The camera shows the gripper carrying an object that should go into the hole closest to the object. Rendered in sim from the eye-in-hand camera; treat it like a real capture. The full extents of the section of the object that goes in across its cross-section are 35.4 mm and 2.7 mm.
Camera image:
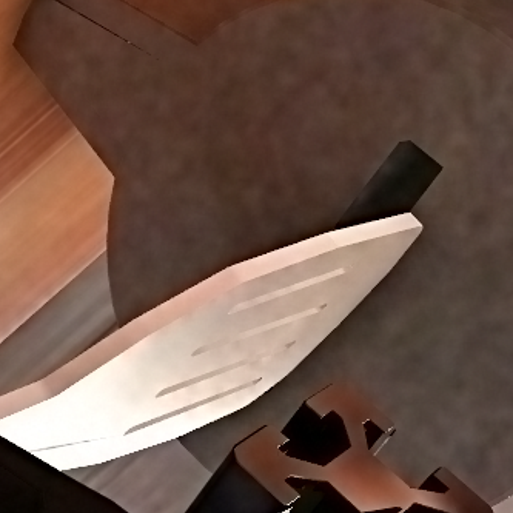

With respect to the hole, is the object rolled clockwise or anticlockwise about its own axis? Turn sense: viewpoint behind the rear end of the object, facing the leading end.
clockwise
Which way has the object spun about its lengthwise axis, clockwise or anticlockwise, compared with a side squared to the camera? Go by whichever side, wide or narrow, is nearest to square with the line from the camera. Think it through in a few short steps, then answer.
Across its leading end, its midline runs from [338, 300] to [349, 313]
Square to the camera, that would run from [341, 299] to [346, 315]
So it's rolled about 26° anticlockwise
Final answer: anticlockwise
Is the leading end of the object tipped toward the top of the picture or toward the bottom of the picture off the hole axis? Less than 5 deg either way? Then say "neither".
neither
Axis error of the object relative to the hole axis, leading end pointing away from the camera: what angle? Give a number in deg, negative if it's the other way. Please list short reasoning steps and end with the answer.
Leading end at [344, 307]
50 mm back along its center line: [106, 386]
If it were straight, that would be at [118, 396]
The difference has a component of 7.1 px further from the camera
At about 7.54 px/mm, that's 7.1 / 7.54 = 0.9 mm
Its rear end leans asin(0.9 / 50) = 1° that way, so its leading end points nearer to the camera
Final answer: -1
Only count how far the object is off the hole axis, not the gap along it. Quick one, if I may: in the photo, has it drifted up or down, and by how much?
Down, 4.8 mm
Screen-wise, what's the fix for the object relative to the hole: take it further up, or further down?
Take it further up on the screen.
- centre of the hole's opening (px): [330, 272]
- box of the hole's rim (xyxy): [233, 134, 443, 395]
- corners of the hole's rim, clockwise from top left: [402, 134], [443, 167], [266, 395], [233, 363]
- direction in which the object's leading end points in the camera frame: [0.70, -0.22, 0.68]
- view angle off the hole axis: 29 deg
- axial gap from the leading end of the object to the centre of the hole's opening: 0.5 mm
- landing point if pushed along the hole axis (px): [345, 306]
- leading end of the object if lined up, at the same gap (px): [329, 273]
